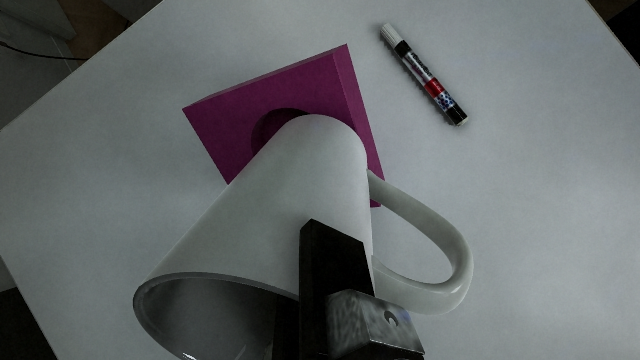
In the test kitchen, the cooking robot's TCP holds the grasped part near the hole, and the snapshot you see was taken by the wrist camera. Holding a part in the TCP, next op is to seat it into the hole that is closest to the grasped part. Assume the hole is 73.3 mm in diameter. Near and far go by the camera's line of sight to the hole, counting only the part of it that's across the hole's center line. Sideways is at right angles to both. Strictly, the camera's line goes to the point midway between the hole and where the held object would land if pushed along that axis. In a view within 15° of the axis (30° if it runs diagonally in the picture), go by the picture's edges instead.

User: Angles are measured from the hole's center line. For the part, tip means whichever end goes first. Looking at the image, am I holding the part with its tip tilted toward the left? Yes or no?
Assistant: Yes

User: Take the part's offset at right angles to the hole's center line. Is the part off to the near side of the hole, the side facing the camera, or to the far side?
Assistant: near
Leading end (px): [318, 160]
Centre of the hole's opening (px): [294, 154]
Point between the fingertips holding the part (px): [322, 240]
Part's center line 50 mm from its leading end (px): [302, 204]
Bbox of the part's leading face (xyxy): [271, 113, 367, 197]
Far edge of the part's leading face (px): [296, 190]
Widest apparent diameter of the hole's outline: 97 px
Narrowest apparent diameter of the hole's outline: 77 px
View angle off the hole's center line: 36 degrees
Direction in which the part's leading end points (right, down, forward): [0.17, -0.57, 0.80]
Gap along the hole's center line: 6.6 mm
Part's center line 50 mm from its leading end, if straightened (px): [293, 202]
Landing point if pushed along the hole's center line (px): [320, 155]
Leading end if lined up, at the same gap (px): [291, 158]
